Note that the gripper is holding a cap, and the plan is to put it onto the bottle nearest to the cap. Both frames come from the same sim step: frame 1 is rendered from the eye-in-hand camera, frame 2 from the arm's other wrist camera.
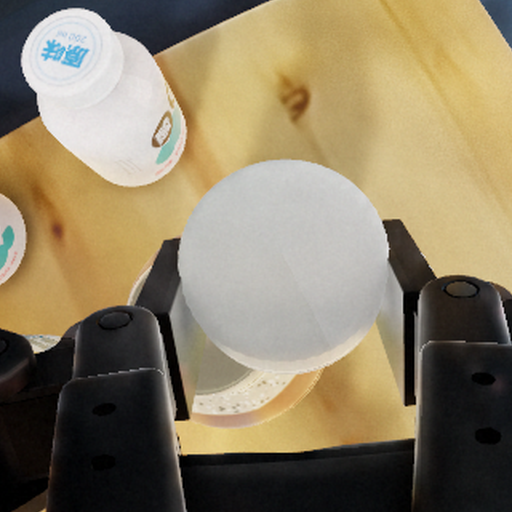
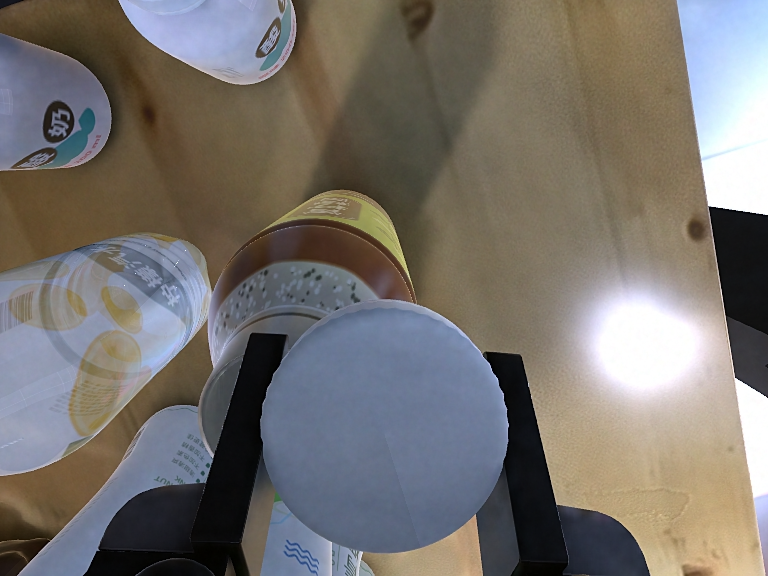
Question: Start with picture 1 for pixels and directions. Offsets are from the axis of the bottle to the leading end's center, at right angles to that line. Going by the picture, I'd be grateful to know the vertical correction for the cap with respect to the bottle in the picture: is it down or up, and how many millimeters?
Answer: Down, 8.9 mm
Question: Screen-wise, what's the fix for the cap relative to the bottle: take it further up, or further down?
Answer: Take it further down on the screen.
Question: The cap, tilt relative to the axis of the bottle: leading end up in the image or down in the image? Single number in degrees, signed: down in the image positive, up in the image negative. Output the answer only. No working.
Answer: 11.4
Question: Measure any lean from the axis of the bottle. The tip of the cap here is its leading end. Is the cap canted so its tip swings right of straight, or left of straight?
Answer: Right
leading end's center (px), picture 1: x=287, y=278
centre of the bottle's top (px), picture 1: x=198, y=322
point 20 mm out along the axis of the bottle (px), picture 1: x=181, y=321
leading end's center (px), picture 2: x=383, y=405
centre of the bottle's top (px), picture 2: x=281, y=421
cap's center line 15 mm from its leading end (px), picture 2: x=384, y=432
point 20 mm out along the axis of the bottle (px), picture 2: x=258, y=484
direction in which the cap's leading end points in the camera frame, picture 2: [-0.01, -0.05, 1.00]
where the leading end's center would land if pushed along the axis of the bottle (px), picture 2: x=383, y=392
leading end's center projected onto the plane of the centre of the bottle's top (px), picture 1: x=287, y=280
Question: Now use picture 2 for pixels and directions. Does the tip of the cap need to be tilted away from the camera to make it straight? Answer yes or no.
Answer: no
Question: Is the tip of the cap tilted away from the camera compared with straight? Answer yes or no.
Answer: yes
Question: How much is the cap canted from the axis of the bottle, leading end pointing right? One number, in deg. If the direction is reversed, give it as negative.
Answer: 2.7
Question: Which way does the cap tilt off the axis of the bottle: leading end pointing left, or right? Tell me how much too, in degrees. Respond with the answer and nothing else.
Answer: right, 2.7°
